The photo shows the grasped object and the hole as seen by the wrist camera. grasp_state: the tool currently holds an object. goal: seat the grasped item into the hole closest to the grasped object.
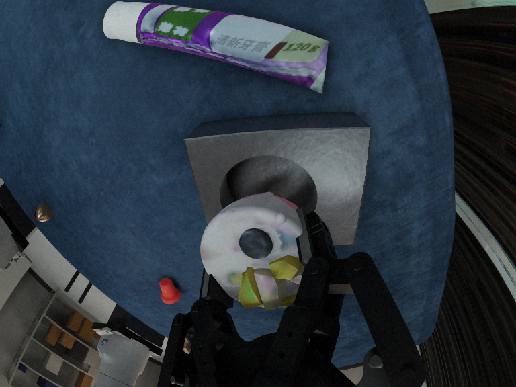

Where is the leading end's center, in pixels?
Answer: x=266, y=240
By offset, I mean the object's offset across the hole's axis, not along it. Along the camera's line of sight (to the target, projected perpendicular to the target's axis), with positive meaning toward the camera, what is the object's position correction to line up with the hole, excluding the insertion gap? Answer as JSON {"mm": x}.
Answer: {"mm": 15.3}
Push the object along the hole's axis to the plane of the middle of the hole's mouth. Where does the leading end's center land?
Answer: x=268, y=217
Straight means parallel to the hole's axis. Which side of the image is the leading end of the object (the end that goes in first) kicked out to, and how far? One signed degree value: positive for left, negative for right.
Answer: -10°
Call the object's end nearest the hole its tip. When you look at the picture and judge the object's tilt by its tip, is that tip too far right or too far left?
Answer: The tip is too far right.
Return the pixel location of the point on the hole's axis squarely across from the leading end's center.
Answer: x=266, y=223
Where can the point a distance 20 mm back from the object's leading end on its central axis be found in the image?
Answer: x=258, y=256
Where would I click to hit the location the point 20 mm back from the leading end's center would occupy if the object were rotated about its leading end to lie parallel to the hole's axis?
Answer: x=264, y=263
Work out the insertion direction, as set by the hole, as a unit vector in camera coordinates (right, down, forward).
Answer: [0.08, -0.55, 0.83]
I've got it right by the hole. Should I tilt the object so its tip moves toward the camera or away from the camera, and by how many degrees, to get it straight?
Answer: Tip toward the camera, 14°
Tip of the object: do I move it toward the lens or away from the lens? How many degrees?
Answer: Toward the lens, 14°
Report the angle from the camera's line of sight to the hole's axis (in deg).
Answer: 35
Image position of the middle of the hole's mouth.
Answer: x=268, y=200
